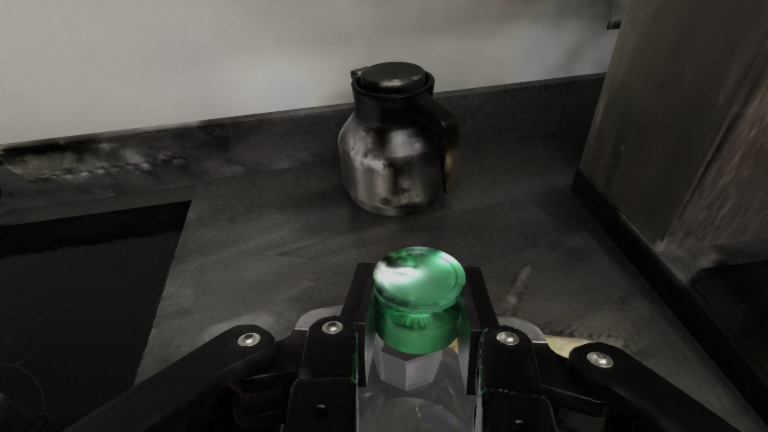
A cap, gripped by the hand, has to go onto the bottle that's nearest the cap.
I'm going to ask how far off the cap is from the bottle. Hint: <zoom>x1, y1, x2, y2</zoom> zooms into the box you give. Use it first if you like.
<zoom>310, 230, 490, 410</zoom>
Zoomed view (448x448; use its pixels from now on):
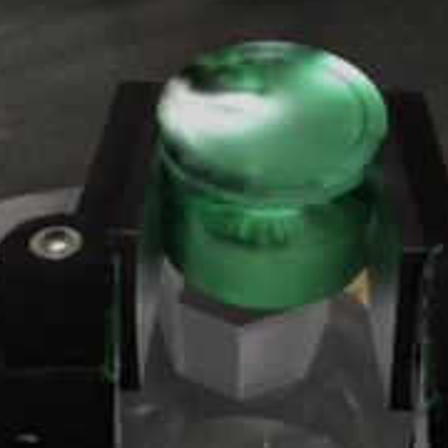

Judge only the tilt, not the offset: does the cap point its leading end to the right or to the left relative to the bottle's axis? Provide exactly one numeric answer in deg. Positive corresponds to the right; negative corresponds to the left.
-1

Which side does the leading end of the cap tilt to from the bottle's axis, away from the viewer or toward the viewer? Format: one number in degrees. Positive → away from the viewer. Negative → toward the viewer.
-6

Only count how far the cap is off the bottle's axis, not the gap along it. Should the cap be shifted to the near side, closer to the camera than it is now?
Yes

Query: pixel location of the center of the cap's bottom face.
(266, 220)

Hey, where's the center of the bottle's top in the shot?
(240, 255)

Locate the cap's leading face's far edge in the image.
(264, 143)

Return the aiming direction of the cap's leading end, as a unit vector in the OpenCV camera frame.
[0.02, 0.84, 0.54]

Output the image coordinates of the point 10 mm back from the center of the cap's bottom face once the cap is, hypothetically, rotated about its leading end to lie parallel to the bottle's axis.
(266, 172)

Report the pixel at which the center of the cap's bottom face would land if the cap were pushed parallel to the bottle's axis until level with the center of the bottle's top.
(266, 241)
